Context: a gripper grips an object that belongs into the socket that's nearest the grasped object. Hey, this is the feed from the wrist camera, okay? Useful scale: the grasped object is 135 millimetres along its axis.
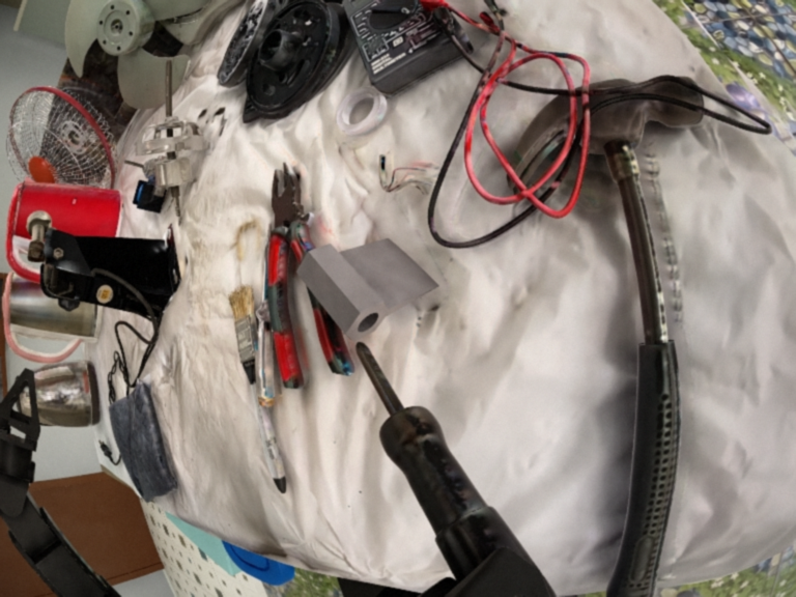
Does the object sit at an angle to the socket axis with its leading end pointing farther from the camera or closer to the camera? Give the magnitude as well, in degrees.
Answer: farther, 27°
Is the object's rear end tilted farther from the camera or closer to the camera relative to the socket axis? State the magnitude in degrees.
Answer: closer, 27°
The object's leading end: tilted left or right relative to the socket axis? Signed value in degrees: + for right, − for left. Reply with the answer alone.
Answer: 7
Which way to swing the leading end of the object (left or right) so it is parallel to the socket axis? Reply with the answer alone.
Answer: left
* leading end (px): (358, 342)
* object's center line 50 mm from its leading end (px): (403, 424)
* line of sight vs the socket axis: 66°
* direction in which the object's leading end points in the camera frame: [-0.40, -0.49, 0.78]
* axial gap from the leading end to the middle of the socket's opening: 5.1 mm
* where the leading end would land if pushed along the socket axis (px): (351, 335)
